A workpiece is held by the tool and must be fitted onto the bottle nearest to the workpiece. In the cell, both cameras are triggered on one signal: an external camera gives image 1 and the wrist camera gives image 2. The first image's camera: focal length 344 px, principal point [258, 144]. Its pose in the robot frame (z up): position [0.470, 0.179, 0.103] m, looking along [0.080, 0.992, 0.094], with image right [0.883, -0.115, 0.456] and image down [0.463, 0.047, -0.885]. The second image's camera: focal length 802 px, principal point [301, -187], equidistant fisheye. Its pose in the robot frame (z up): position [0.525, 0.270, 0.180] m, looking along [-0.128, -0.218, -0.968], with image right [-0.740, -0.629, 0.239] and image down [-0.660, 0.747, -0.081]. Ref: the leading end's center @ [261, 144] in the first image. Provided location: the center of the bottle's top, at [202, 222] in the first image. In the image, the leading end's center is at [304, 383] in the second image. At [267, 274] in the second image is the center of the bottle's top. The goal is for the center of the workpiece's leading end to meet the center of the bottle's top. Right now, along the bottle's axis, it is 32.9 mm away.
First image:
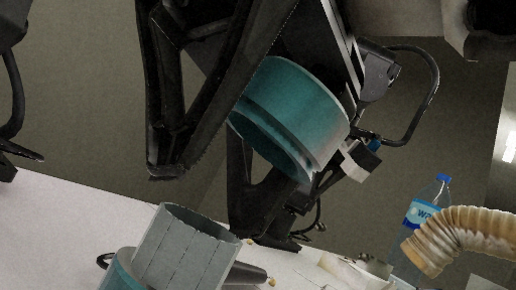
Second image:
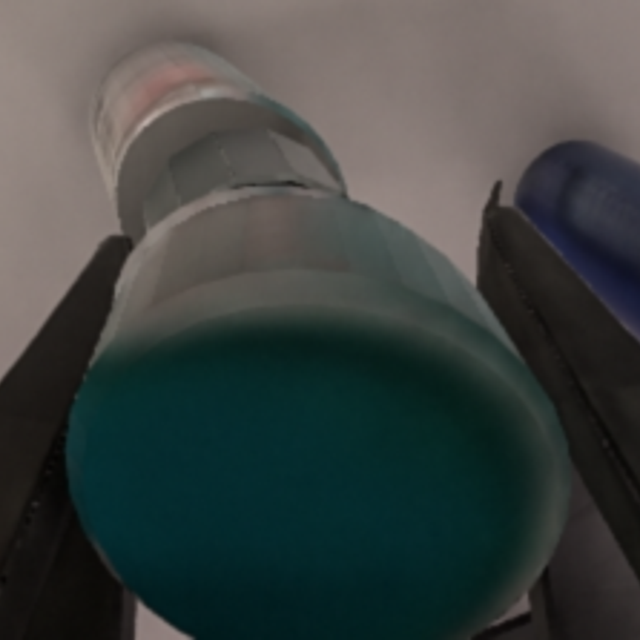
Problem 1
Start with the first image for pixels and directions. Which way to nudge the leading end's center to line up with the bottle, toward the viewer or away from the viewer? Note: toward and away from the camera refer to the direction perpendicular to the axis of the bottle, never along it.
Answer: away
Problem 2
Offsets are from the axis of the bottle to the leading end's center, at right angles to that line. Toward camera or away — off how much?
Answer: 1.2 mm toward the camera.
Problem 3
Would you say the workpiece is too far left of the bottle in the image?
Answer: No
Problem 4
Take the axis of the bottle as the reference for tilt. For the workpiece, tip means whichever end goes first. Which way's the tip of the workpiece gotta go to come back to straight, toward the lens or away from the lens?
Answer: Away
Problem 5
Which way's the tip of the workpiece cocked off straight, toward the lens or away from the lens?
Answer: Toward
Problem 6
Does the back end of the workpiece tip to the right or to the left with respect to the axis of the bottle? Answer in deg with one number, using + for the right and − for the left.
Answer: 15
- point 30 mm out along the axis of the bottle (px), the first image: [243, 144]
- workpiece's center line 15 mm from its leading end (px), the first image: [289, 113]
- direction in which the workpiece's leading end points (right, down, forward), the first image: [-0.66, 0.72, -0.20]
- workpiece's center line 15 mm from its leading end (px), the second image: [299, 468]
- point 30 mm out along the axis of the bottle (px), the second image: [327, 399]
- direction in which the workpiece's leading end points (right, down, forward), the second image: [0.03, 0.19, 0.98]
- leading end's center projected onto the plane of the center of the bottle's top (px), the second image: [243, 245]
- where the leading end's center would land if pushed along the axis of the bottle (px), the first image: [216, 231]
